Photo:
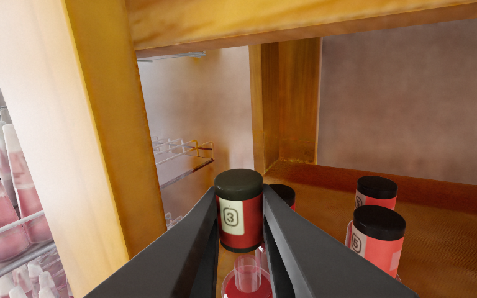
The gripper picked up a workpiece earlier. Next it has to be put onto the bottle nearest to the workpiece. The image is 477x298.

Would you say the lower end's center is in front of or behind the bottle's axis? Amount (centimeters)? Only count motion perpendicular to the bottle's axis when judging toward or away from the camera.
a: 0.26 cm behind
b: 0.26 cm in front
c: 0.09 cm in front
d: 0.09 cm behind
a
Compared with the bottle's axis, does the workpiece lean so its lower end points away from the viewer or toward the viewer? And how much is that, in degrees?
0 degrees
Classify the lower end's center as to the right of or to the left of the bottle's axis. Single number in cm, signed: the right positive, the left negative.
-0.18
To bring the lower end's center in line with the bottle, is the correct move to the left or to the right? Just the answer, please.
Right
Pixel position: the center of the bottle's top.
(247, 263)
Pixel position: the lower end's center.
(241, 237)
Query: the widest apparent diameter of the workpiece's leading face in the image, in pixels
45 px
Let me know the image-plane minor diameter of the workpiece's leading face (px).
29 px
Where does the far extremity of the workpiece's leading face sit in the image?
(241, 223)
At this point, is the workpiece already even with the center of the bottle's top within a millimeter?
No
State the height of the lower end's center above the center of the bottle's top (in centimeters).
1.38 cm
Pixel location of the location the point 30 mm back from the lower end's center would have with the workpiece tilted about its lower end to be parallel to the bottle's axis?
(238, 180)
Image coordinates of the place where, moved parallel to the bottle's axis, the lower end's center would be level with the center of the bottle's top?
(243, 260)
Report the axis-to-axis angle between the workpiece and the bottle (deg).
0 degrees
